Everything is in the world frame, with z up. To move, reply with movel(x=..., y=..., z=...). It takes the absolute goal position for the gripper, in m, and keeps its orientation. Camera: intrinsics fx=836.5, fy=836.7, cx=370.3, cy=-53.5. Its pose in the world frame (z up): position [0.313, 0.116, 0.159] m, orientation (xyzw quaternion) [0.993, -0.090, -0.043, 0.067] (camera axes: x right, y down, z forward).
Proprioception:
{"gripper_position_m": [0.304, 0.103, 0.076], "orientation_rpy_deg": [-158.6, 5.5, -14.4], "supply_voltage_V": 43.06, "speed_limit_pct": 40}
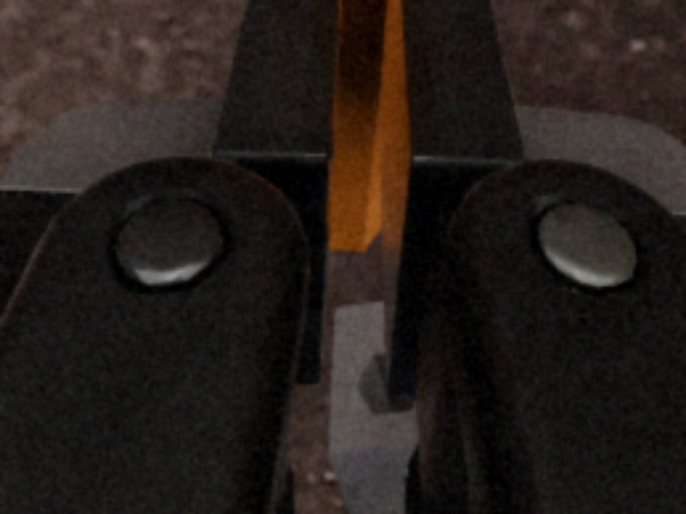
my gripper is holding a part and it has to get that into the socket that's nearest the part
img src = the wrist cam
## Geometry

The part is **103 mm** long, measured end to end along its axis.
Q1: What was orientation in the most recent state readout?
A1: [-158.6, 5.5, -14.4]
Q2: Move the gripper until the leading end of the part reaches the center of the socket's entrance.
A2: movel(x=0.303, y=0.073, z=0.062)
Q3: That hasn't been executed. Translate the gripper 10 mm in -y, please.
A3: movel(x=0.304, y=0.093, z=0.076)
